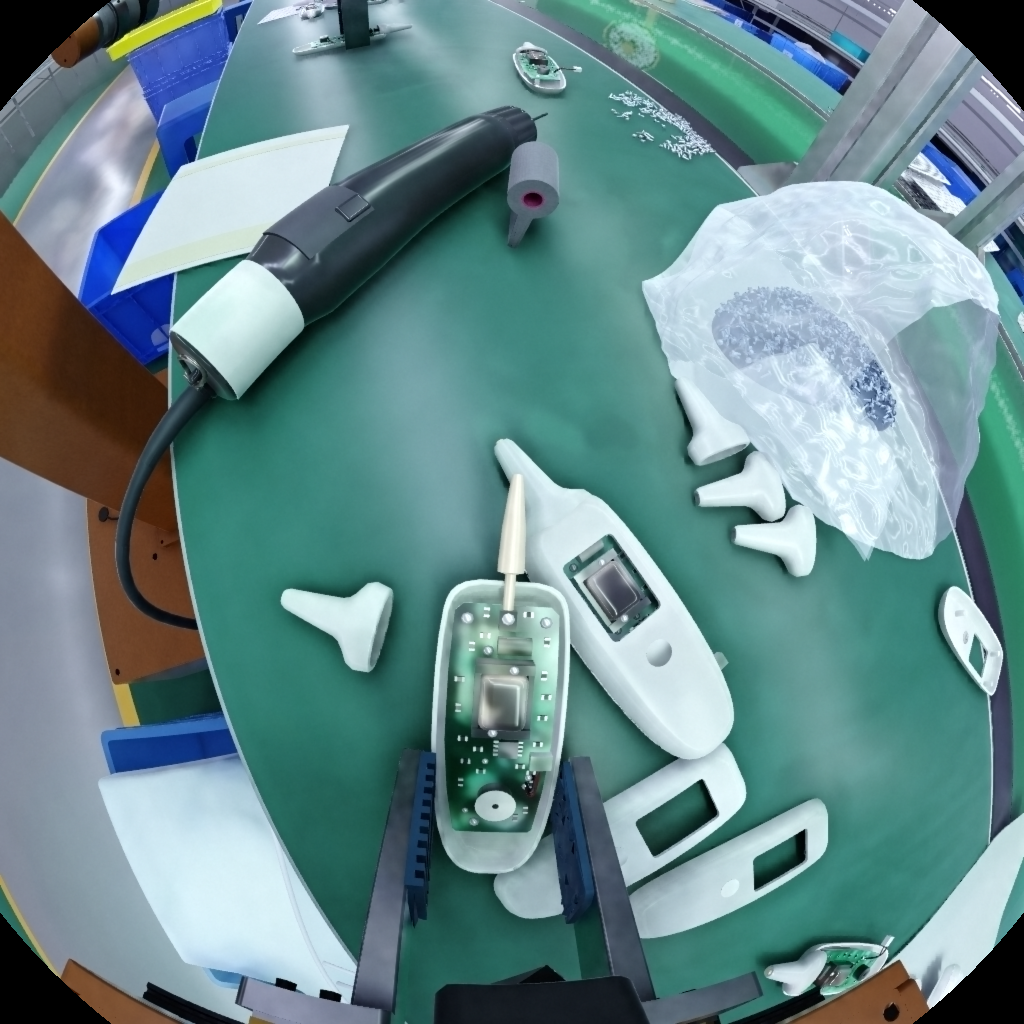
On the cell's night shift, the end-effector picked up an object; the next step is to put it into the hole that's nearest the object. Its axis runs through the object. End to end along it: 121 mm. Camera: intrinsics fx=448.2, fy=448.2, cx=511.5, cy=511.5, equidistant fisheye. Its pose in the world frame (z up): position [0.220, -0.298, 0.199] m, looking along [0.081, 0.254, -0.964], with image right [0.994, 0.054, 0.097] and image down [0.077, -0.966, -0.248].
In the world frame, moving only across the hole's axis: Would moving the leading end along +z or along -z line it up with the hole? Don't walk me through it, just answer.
-z
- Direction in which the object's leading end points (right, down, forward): [0.07, -0.99, 0.07]
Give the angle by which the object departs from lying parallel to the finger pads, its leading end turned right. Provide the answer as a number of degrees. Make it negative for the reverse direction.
-0.5
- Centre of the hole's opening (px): (533, 199)
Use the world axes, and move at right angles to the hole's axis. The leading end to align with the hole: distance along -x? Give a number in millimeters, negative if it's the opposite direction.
-0.7
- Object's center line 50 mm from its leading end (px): (503, 670)
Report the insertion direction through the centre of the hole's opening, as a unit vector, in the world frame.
[0.00, 1.00, 0.00]
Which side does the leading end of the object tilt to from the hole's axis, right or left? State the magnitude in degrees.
Right, 1.0 deg
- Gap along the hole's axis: 118.4 mm
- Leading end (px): (517, 475)
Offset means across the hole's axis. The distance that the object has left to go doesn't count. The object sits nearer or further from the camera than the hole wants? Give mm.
Nearer, 3.6 mm.
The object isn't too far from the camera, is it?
No, it isn't.
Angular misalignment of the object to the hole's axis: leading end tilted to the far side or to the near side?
Near side
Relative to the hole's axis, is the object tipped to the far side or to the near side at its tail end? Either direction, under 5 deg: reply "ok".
Far side
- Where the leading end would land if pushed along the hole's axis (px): (532, 192)
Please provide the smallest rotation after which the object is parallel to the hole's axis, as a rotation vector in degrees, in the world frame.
[-11, 0, 0]
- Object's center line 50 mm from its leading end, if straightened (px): (506, 677)
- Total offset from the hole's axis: 3.6 mm
